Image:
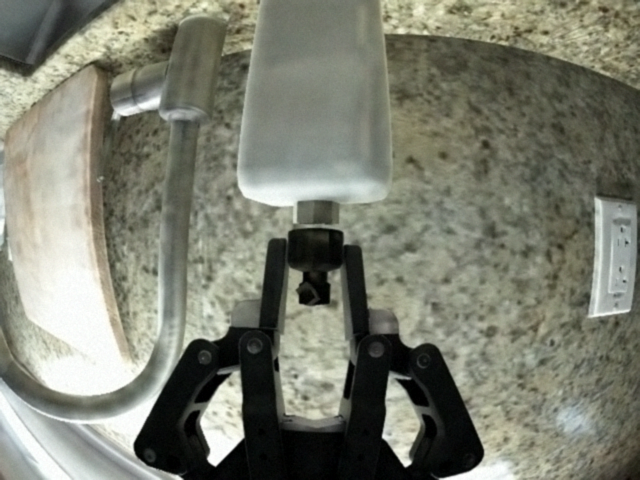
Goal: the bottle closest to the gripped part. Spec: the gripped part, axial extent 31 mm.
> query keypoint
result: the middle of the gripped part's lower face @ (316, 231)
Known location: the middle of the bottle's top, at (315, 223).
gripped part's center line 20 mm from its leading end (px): (314, 279)
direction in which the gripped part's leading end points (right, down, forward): [0.03, -1.00, 0.10]
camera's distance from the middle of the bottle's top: 12.1 cm
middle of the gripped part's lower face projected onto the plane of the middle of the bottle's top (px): (316, 223)
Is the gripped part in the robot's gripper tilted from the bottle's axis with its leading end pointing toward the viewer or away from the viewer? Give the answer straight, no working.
away
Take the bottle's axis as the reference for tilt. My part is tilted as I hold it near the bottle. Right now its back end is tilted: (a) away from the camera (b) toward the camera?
b
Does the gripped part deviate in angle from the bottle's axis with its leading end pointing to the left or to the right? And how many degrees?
0°
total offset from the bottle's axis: 2.6 mm
